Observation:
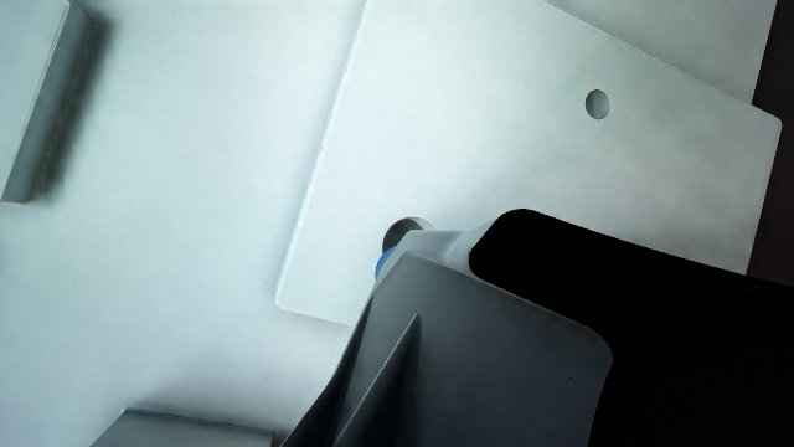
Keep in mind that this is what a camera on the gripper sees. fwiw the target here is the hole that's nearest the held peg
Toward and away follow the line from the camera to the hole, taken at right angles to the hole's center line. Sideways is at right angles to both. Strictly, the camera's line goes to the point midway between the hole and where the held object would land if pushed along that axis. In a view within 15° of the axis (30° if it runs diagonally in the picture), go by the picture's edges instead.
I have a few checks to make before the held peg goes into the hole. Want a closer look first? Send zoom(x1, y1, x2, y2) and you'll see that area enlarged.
zoom(320, 200, 510, 390)
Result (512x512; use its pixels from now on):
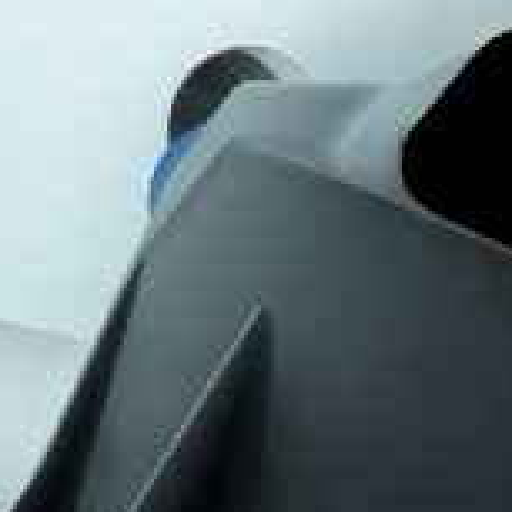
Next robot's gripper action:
Tilt the held peg's back end 4.0° toward the bottom of the picture, pivoting on its leading end. Move the held peg 7 mm toward the top of the picture. Then slide it straight in.
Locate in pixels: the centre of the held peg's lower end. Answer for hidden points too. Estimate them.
[225, 199]
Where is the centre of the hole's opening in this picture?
[250, 129]
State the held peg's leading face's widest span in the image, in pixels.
160
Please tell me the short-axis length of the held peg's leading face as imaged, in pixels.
151
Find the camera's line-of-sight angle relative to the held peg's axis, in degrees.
16.6
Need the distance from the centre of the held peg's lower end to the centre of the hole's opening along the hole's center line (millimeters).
1
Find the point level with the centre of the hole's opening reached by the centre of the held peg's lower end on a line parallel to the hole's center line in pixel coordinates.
[222, 197]
